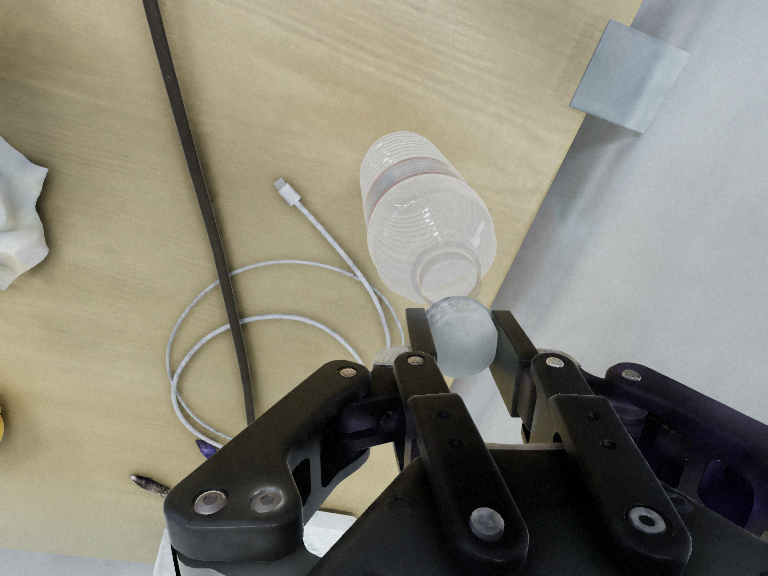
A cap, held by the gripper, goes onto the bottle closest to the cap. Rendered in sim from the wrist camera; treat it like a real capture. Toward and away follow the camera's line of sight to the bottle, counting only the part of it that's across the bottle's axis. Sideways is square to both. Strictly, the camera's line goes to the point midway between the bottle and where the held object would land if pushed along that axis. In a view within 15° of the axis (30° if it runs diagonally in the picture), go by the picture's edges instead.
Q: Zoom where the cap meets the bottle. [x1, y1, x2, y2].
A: [340, 170, 540, 370]
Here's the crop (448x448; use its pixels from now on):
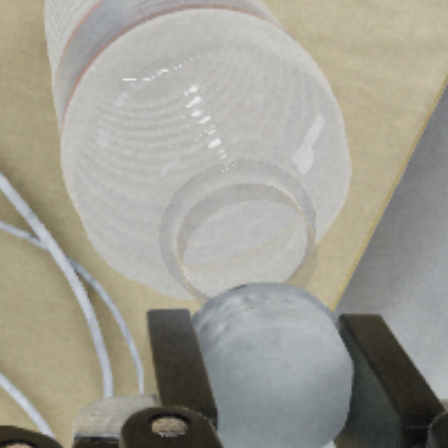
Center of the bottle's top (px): (241, 243)
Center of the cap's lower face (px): (259, 361)
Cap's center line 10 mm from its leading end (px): (270, 389)
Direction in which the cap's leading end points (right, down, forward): [-0.03, -0.36, 0.93]
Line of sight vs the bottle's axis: 30°
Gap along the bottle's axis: 31.4 mm
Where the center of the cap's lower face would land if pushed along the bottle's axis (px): (224, 270)
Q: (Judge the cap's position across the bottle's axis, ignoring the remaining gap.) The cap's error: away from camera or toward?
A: Away from the camera.
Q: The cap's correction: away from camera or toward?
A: Toward the camera.
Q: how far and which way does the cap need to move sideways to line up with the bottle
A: 5.0 mm right
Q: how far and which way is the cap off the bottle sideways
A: 5.0 mm left
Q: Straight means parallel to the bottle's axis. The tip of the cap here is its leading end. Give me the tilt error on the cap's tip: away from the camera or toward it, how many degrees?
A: Away from the camera, 8°
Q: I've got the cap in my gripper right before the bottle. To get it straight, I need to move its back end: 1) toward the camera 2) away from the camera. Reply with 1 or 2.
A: 2
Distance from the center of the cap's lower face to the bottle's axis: 6.5 mm
